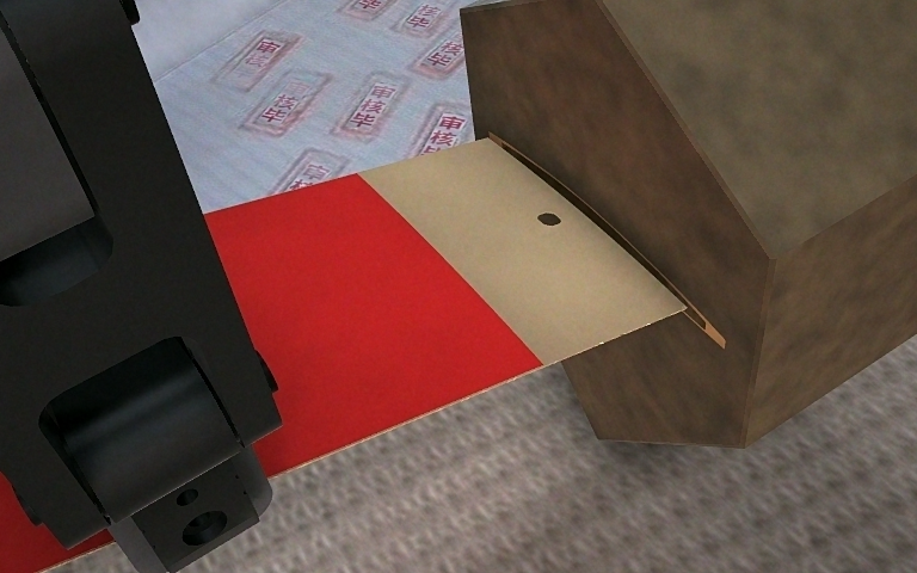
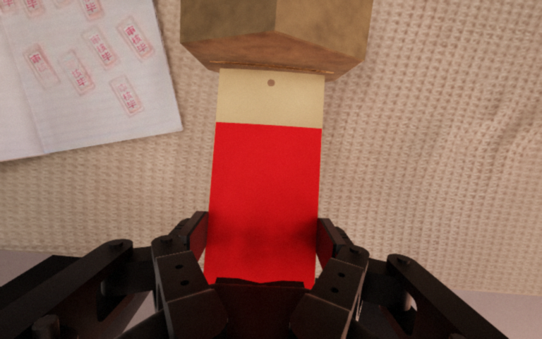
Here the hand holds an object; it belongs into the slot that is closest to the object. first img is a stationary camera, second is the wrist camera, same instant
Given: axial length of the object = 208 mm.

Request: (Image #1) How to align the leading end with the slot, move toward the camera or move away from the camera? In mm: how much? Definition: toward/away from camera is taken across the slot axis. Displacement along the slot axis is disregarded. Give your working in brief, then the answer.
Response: Image #1: leading end at (579, 212), slot at (593, 220)
Image #2: leading end at (272, 71), slot at (272, 66)
Let g be the gap along the axis, d the offset away from image #1's camera, and s the offset downward in image #1
s ≈ -3.1 mm
In image #1 it looks 1.8 mm out along the axis: 0.9 g + 0.43 d = 1.8
In image #2 it looks 0.5 mm across the axis (right is positive): -0.64 d + 0.77 s = 0.5
Solving: g = 4.2 mm, d = -4.5 mm
Answer: away, 4.5 mm
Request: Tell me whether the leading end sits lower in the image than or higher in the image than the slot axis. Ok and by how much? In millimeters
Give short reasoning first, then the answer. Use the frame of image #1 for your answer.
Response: Leading end at (579, 212), slot at (593, 220)
Gap along the axis ≈ 4.2 mm
Pushed straight in, it lands at (595, 204)
Its miss has a component of 13.7 px up in the image
Scale that way ≈ 4.49 px/mm
Offset = 13.7 / 4.49 = 3.1 mm
Answer: higher, 3.1 mm
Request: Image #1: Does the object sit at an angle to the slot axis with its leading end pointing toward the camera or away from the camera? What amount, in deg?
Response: away, 11 degrees
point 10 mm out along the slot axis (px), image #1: (557, 240)
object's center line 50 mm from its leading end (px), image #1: (382, 278)
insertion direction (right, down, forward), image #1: [0.84, -0.46, 0.30]
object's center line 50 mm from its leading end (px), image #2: (267, 146)
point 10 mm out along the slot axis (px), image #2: (271, 81)
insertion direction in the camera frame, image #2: [0.08, -0.98, -0.17]
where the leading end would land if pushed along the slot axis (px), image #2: (273, 64)
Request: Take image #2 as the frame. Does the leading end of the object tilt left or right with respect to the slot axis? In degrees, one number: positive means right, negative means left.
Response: -1
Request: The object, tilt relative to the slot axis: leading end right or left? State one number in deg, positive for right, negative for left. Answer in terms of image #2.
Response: -1
